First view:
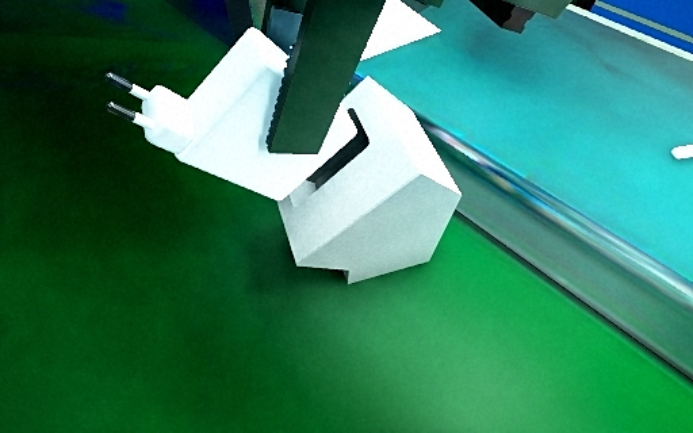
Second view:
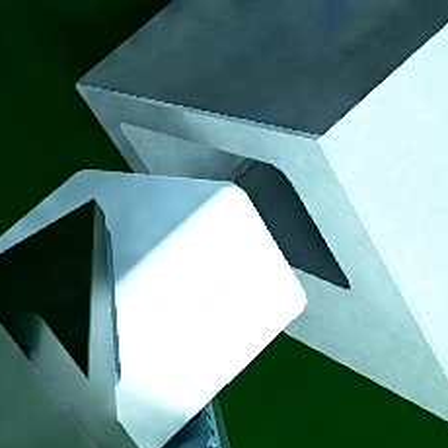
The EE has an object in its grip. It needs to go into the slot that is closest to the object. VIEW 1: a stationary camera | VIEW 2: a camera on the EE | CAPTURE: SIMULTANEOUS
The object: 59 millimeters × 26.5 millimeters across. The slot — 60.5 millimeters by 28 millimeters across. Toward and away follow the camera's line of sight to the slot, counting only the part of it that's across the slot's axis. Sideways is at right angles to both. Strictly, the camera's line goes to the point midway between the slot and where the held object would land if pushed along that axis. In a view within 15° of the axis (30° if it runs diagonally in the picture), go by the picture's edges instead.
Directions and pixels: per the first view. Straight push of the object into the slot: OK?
No. Tilt the object's rear end 6 degrees toward the bottom of the picture, pivoting on its leading end. Turn it 5 degrees clockwise, as seen from its rear end. Move the object 0.6 mm to the near side. Then push it straight in.
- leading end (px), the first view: [310, 153]
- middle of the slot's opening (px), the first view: [322, 159]
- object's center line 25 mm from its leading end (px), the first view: [277, 133]
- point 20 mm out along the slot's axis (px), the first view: [296, 148]
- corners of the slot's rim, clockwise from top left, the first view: [281, 172], [352, 105], [371, 143], [294, 209]
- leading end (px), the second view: [186, 224]
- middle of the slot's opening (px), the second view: [222, 197]
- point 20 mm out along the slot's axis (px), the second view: [144, 266]
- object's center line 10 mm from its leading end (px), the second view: [149, 258]
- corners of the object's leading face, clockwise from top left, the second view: [85, 164], [244, 177], [316, 299], [146, 256]
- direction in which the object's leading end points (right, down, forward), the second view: [0.73, -0.64, 0.25]
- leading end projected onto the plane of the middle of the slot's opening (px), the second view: [220, 194]
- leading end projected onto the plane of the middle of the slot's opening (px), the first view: [321, 158]
